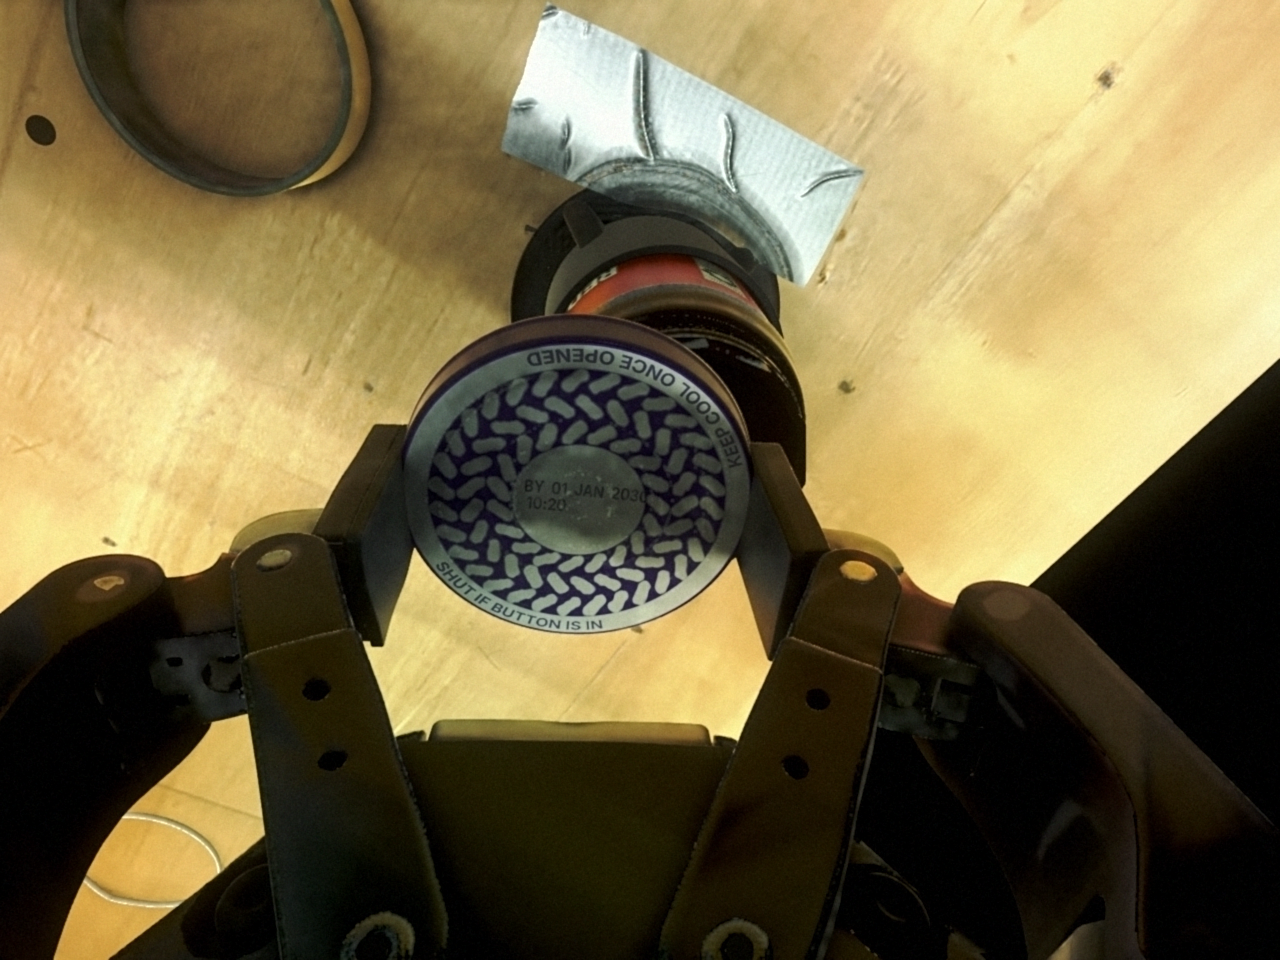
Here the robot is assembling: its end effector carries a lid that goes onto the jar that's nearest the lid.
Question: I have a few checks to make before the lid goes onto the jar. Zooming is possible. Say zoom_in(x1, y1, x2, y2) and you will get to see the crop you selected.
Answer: zoom_in(100, 0, 890, 790)
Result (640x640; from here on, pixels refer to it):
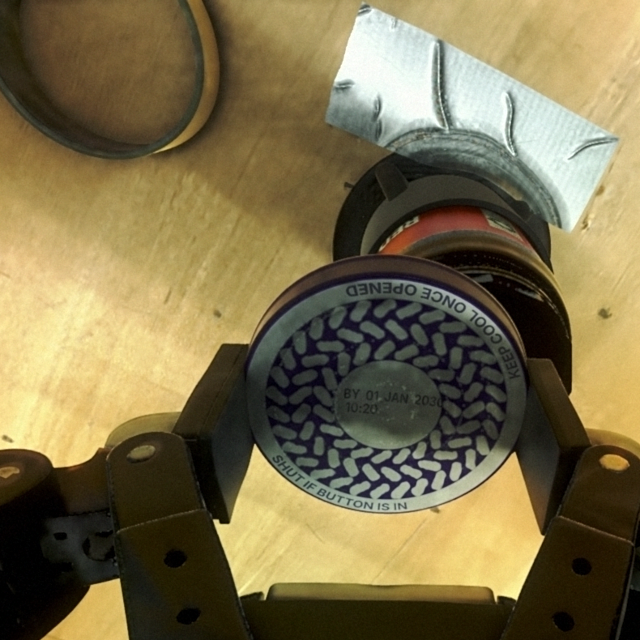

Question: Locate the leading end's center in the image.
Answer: (388, 387)

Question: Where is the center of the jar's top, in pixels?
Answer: (473, 379)

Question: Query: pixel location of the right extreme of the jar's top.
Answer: (575, 368)

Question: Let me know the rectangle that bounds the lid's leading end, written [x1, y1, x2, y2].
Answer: [246, 252, 527, 491]

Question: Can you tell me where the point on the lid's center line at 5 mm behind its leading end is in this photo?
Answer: (388, 399)

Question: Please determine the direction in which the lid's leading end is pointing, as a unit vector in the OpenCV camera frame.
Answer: [-0.05, -0.53, 0.84]

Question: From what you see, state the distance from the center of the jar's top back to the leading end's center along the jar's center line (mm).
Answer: 27.4 mm

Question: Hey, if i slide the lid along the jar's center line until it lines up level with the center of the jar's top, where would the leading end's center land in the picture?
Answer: (390, 341)

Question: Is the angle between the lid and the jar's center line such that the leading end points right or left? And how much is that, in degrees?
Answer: right, 1°

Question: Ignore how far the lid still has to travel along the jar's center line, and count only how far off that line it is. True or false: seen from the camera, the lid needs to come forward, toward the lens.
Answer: False

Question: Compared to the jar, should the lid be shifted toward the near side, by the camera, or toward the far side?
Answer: Toward the far side, 14.5 mm.

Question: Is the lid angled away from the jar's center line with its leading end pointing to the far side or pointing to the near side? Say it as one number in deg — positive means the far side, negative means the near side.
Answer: -5

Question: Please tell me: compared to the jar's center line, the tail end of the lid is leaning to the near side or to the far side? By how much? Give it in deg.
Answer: far side, 5°
